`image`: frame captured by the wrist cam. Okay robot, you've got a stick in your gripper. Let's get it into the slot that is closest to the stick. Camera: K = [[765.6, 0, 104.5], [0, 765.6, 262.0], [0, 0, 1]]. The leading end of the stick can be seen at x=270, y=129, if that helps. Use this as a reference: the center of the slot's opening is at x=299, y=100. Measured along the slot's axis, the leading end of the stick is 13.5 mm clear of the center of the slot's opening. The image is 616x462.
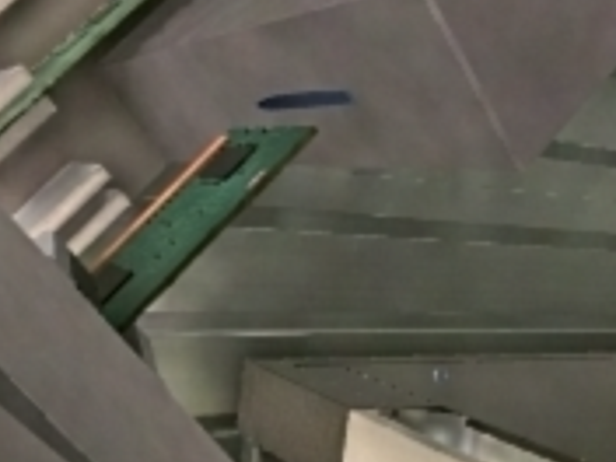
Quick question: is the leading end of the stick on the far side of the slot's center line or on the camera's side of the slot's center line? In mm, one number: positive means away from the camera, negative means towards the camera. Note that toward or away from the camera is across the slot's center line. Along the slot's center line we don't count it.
-7.7
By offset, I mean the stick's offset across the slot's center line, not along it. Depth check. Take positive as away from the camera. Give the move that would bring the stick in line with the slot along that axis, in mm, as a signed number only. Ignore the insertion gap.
+7.7
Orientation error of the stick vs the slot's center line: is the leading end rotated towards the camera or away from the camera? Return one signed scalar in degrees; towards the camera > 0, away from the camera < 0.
+1.3
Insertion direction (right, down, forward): [0.69, -0.69, 0.20]
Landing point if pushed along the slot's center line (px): x=312, y=87
